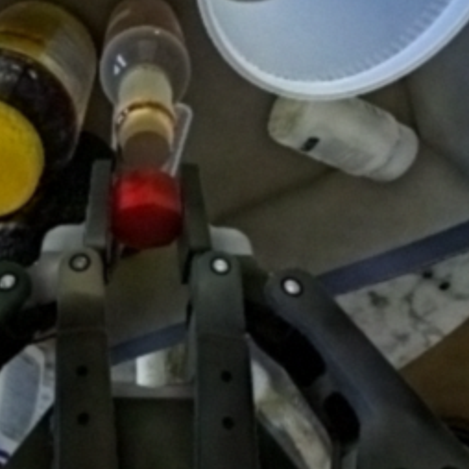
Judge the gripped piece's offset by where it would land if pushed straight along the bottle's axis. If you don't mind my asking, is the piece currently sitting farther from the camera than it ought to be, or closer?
farther

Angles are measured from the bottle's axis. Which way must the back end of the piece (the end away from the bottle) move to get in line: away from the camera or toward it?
Toward it

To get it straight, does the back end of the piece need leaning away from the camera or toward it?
Toward the camera
